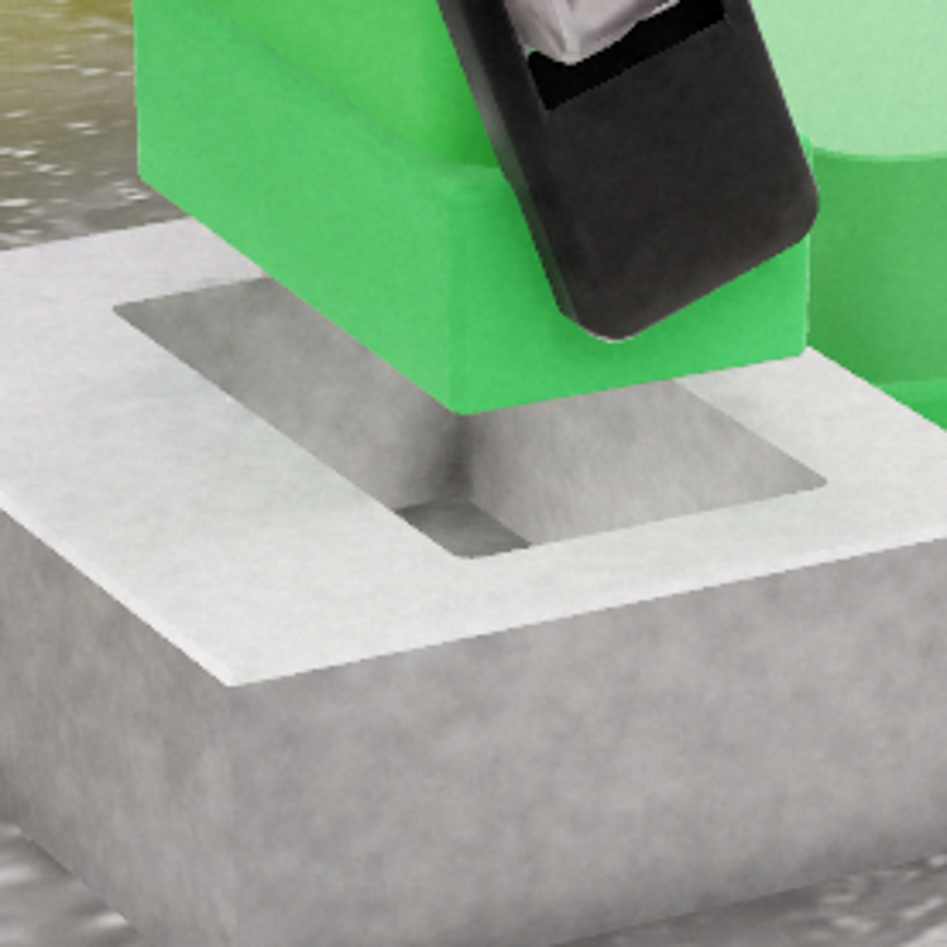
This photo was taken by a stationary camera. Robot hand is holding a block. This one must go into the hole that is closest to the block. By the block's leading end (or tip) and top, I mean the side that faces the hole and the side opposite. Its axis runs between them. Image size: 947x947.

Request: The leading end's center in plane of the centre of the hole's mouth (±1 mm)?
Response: no
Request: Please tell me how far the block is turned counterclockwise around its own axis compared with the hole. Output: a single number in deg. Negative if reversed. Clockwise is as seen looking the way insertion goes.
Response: -2
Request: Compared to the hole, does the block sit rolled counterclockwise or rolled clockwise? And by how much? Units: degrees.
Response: 2 degrees clockwise
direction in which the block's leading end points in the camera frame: [-0.01, 0.91, 0.40]
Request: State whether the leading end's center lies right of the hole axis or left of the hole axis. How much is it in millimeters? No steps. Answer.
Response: 0.5 mm right
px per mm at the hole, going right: 12.4
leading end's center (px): [463, 262]
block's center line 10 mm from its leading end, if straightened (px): [461, 146]
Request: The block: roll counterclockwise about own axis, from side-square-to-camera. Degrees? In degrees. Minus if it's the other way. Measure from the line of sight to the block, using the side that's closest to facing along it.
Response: 26
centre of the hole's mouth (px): [459, 393]
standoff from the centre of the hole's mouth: 7.3 mm
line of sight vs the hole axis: 69 degrees
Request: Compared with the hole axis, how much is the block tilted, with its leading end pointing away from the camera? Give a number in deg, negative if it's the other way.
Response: 0
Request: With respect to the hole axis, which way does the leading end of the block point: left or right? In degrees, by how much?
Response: 1 degree left
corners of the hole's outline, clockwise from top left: [104, 306], [457, 241], [836, 485], [461, 561]
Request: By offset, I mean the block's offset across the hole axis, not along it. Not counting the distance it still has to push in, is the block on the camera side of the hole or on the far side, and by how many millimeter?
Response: On the far side, 10.7 mm.
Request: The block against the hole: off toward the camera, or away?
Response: away
